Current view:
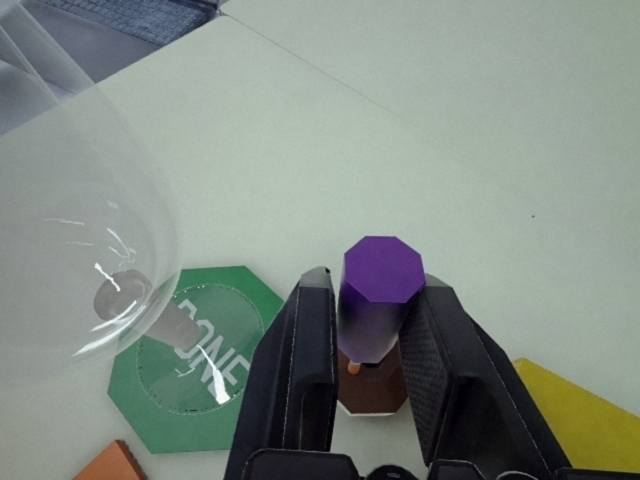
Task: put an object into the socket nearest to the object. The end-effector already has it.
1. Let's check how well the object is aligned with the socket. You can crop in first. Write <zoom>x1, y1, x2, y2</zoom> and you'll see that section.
<zoom>300, 290, 430, 420</zoom>
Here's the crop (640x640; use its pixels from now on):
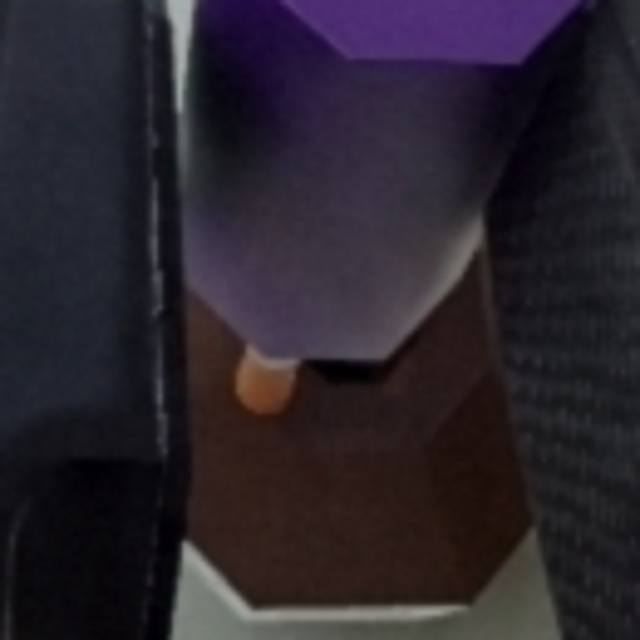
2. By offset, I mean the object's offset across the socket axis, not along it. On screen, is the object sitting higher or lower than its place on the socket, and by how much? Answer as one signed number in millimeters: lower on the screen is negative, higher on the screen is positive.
-6.6 mm
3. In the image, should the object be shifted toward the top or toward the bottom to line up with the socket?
Toward the top
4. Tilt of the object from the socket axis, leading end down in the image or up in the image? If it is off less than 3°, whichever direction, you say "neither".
Down
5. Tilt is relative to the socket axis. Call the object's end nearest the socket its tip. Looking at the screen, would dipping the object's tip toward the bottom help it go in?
No
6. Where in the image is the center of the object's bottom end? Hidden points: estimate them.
x=261, y=391
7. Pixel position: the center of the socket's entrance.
x=352, y=310
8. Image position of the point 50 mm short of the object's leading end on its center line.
x=341, y=127
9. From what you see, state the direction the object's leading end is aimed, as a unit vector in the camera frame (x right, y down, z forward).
[-0.02, 0.60, 0.80]
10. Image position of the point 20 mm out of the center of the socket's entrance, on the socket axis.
x=377, y=260
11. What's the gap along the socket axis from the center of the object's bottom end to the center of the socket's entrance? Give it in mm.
Can't tell exactly from nearly end-on: roughly 0 to 8 mm. A side view would help.
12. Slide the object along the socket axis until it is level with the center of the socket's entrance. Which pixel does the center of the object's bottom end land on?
x=260, y=394
